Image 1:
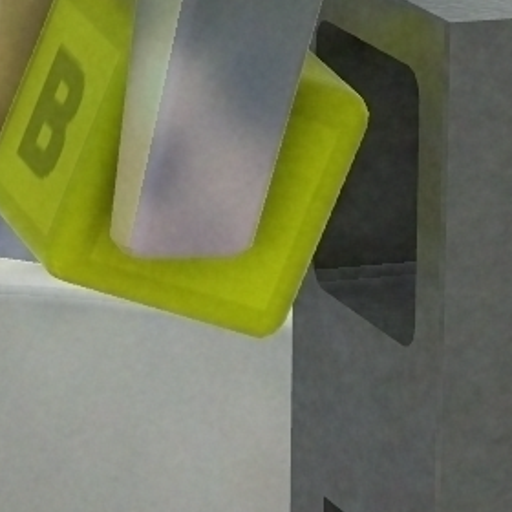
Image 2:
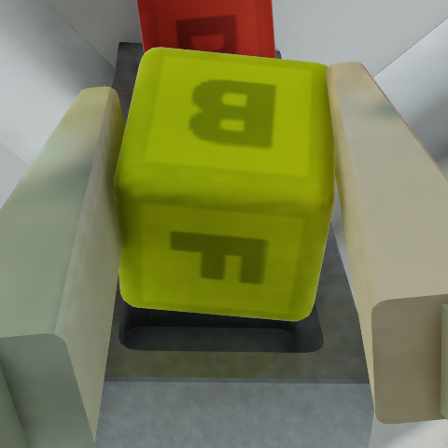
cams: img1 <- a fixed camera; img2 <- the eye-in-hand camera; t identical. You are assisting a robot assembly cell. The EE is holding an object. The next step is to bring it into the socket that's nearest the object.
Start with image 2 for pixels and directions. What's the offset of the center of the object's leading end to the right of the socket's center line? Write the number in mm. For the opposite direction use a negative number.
+0.1

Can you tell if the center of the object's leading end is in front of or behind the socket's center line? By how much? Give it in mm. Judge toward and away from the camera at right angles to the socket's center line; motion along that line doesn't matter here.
In front, 0.1 mm

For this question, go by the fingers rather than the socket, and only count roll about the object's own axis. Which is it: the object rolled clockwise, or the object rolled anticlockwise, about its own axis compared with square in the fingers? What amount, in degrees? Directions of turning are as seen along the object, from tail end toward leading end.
Clockwise, 6°

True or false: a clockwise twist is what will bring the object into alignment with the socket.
False

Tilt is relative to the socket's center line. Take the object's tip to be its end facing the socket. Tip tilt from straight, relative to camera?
21° away from the camera.

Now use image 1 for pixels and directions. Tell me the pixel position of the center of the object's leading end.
(288, 185)

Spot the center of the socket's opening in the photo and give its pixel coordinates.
(364, 180)

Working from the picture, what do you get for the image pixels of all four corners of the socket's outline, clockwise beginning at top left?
(316, 14), (420, 71), (414, 354), (312, 282)

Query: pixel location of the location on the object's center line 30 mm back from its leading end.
(84, 122)

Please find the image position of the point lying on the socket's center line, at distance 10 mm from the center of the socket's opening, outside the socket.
(292, 186)

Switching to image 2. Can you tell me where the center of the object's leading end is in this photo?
(222, 247)

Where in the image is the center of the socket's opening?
(219, 294)

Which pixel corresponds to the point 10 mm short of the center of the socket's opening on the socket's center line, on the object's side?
(222, 249)

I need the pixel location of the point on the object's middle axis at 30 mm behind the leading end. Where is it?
(231, 132)

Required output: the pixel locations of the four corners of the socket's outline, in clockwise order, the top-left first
(126, 243), (302, 248), (326, 353), (117, 350)

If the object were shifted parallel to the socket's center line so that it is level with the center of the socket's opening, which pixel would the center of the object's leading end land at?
(219, 294)

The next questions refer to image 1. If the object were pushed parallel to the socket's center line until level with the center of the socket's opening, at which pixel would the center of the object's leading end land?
(364, 179)

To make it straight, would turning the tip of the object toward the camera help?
Yes

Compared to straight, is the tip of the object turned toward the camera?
No
